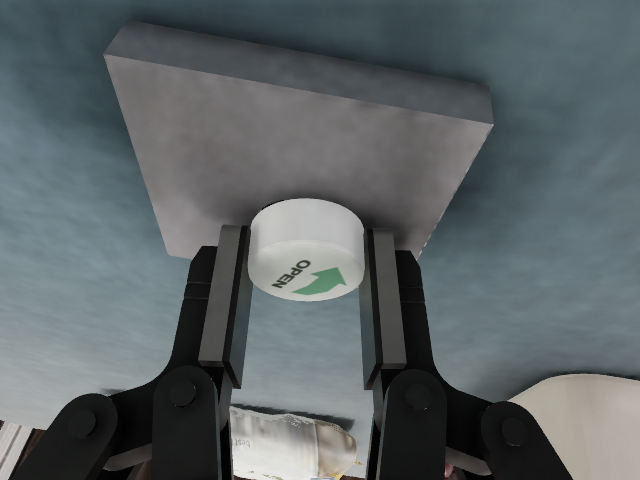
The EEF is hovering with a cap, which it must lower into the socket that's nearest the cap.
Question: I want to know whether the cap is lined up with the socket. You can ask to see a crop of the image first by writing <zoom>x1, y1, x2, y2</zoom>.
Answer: <zoom>230, 130, 460, 360</zoom>
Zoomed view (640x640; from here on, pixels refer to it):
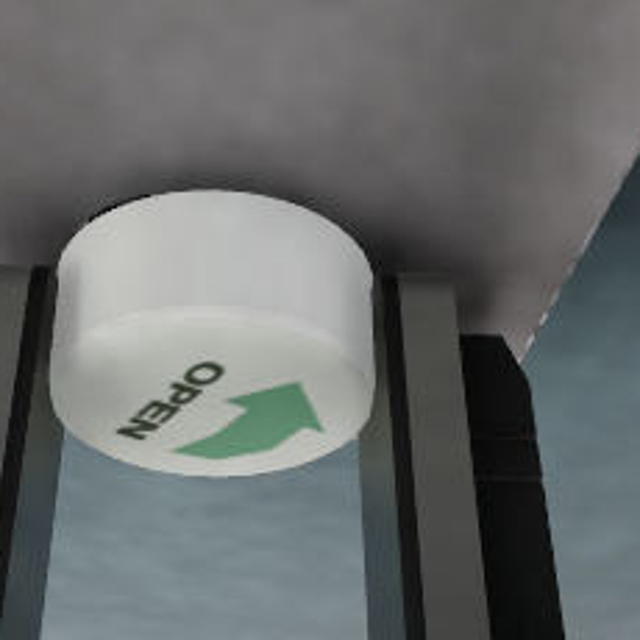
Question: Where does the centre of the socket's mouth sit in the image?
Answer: (218, 292)
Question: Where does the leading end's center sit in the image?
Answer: (215, 288)
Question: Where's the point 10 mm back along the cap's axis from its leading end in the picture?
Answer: (212, 373)
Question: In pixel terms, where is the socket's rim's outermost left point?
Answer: (63, 264)
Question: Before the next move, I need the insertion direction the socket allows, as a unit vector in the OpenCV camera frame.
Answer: [0.13, -0.82, 0.56]
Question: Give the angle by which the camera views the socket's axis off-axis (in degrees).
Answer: 55
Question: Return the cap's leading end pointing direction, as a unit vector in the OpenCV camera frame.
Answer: [0.01, -0.83, 0.55]
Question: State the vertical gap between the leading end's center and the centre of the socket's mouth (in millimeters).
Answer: 2.1
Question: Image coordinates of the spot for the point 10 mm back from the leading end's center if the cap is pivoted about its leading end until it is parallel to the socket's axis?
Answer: (200, 371)
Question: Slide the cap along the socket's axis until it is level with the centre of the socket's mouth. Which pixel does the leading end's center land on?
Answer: (218, 272)
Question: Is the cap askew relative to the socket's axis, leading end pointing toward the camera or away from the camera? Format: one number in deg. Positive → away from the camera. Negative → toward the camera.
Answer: 0
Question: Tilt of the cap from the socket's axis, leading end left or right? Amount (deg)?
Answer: 7° left
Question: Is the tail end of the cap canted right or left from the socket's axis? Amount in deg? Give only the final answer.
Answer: 7° right
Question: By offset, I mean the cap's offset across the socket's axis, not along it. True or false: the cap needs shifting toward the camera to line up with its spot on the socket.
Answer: False
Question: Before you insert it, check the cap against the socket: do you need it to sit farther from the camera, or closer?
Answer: Farther
